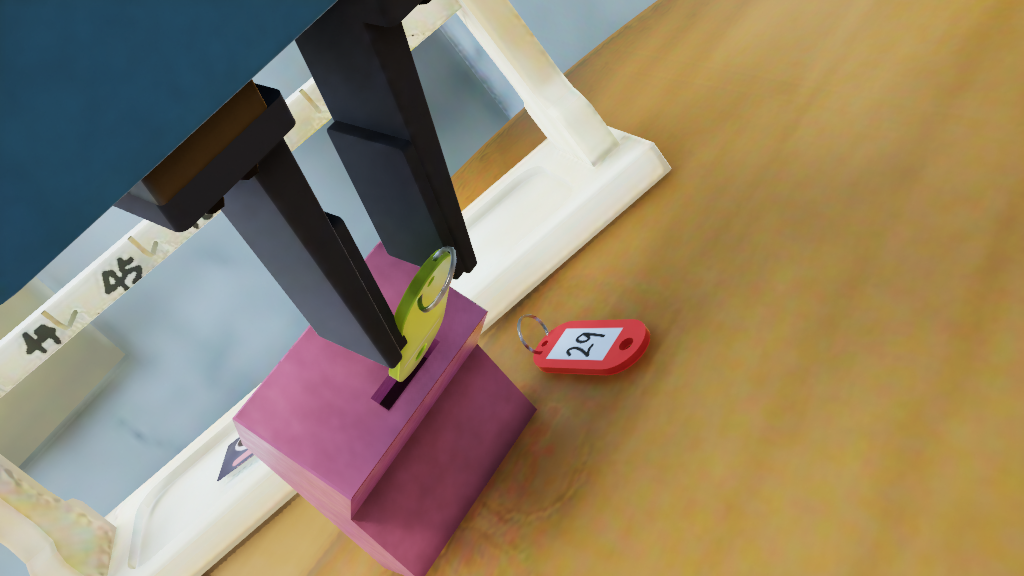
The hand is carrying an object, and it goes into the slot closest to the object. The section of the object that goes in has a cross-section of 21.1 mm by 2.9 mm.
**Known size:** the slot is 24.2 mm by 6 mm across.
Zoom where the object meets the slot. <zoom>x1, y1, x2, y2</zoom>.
<zoom>270, 180, 580, 490</zoom>
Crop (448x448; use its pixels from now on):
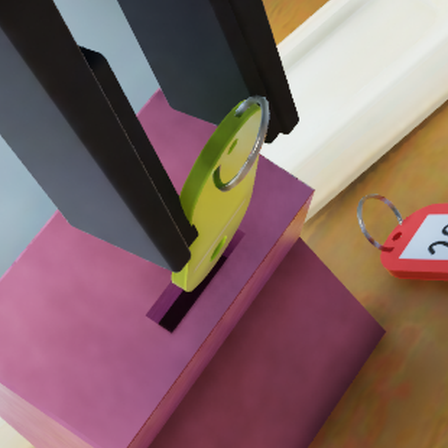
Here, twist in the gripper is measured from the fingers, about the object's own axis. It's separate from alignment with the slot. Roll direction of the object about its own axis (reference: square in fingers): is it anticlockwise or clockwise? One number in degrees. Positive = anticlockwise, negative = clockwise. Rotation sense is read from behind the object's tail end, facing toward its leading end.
+3
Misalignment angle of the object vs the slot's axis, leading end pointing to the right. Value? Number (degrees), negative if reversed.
+1
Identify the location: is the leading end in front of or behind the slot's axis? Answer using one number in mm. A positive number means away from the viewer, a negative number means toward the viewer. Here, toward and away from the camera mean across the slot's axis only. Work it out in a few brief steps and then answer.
Leading end at (209, 258), slot at (196, 273)
Gap along the axis ≈ 10.6 mm
Pushed straight in, it lands at (206, 278)
Its miss has a component of 2.5 px toward the viewer
Scale that way ≈ 5.04 px/mm
Offset = 2.5 / 5.04 = 0.5 mm
So: -0.5
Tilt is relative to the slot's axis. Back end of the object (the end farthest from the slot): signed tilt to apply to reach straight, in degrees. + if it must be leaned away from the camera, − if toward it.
-2°
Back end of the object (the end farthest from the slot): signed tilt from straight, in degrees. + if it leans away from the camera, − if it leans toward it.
2°
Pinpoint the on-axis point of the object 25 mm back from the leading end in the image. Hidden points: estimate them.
(217, 200)
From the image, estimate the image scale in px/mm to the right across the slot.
5.3
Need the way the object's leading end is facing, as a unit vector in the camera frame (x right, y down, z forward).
[-0.14, 0.45, 0.88]
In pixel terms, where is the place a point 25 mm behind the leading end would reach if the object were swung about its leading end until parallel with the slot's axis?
(219, 206)
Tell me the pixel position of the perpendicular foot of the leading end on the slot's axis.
(199, 254)
